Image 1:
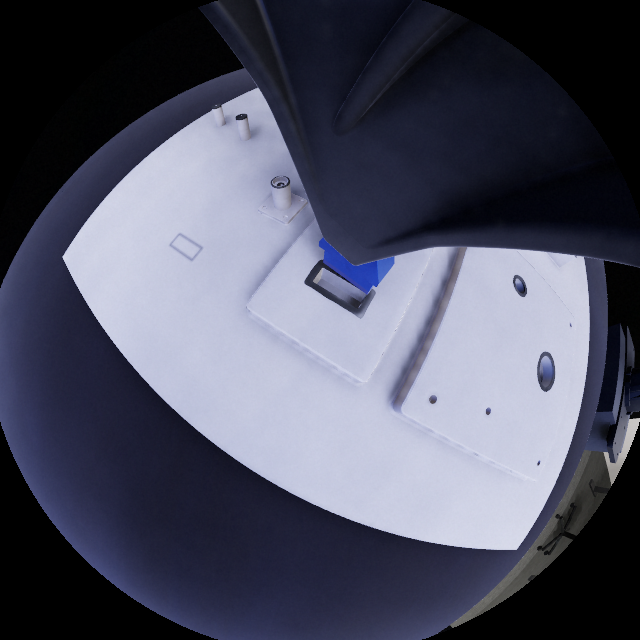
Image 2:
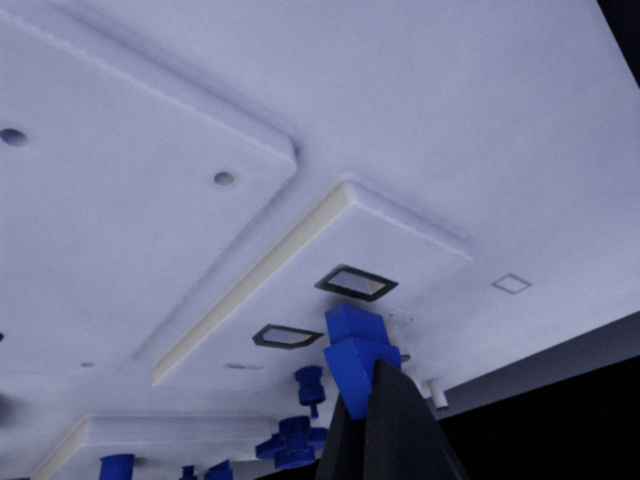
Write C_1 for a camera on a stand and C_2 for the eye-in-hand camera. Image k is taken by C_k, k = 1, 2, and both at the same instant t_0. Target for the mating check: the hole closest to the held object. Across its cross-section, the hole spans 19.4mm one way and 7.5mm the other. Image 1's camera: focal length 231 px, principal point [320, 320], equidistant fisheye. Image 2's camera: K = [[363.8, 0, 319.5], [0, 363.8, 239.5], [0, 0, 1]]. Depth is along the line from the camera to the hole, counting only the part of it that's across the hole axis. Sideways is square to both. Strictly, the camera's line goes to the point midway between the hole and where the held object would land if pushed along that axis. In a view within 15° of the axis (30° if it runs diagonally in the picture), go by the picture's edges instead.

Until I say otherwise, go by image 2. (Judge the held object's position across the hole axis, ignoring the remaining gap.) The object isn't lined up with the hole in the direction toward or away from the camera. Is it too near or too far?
Too far

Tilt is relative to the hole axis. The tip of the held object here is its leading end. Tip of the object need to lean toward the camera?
No

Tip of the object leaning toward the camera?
Yes

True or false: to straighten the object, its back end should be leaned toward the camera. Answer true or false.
true

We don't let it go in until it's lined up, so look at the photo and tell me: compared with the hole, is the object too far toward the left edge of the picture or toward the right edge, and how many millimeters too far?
Toward the left edge, 3.1 mm

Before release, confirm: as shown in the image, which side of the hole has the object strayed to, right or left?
Left

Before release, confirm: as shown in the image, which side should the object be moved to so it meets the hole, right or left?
Right

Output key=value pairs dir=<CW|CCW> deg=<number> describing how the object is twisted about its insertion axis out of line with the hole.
dir=CW deg=7

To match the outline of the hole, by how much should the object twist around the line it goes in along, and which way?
Anticlockwise, 7°.
